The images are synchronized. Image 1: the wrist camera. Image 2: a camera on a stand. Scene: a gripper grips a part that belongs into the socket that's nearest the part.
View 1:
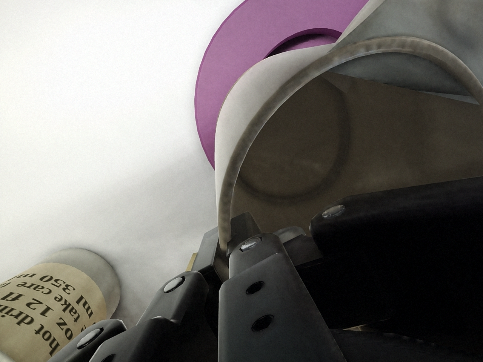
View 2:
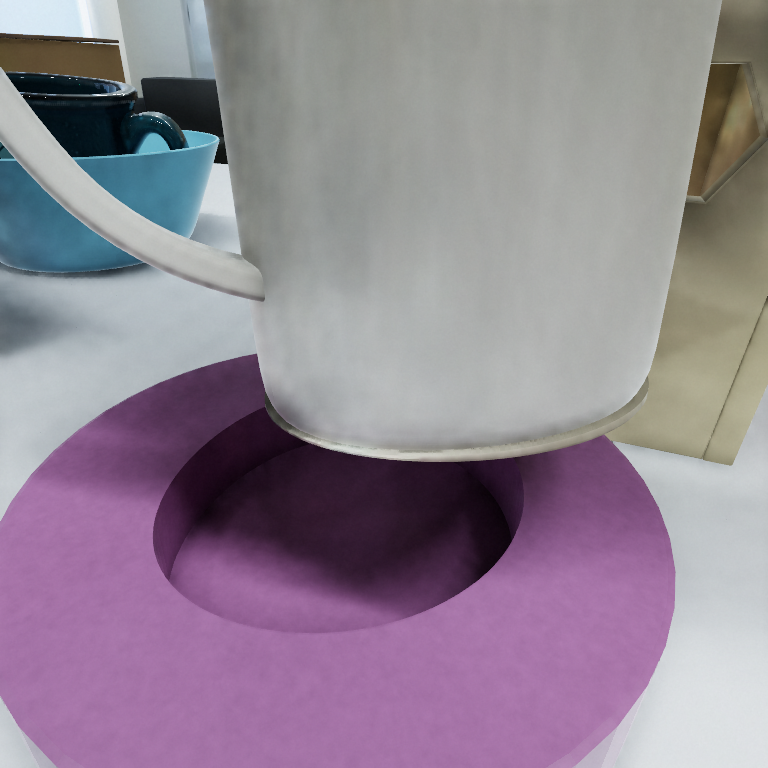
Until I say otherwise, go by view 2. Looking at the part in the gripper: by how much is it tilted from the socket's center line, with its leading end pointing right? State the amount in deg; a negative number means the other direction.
+3

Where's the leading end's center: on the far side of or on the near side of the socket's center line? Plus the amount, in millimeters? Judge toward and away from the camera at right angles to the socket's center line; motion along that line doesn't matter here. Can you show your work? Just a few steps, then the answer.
Leading end at (447, 376), socket at (341, 475)
Gap along the axis ≈ 26.3 mm
Pushed straight in, it lands at (438, 472)
Its miss has a component of 7.6 px to the far side
Scale that way ≈ 2.66 px/mm
Offset = 7.6 / 2.66 = 2.9 mm
Answer: 2.9 mm to the far side

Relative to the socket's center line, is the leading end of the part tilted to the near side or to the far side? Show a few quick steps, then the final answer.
If it were straight, the part would be seen about 62° from end-on
It's seen about 71° from end-on
Its back end leans 71 - 62 = 9° to the far side, so its leading end points to the near side
Answer: Near side

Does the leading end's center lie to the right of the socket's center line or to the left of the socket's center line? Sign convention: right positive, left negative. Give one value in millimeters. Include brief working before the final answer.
Leading end at (447, 376), socket at (341, 475)
Gap along the axis ≈ 26.3 mm
Pushed straight in, it lands at (438, 472)
Its miss has a component of 96.9 px right
Scale that way ≈ 4.2 px/mm
Offset = 96.9 / 4.2 = 23.1 mm
Answer: +23.1
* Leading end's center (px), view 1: (288, 134)
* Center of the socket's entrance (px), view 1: (315, 106)
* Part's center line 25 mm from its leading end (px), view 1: (300, 145)
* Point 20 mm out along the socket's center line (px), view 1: (321, 107)
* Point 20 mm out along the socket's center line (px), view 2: (340, 403)
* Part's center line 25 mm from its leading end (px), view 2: (449, 258)
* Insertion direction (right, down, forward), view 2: [-0.03, 0.87, 0.49]
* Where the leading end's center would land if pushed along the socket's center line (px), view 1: (284, 130)

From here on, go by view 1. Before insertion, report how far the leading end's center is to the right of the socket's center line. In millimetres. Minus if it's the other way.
-18.1

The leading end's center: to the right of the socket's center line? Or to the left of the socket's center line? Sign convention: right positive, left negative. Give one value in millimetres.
-18.1
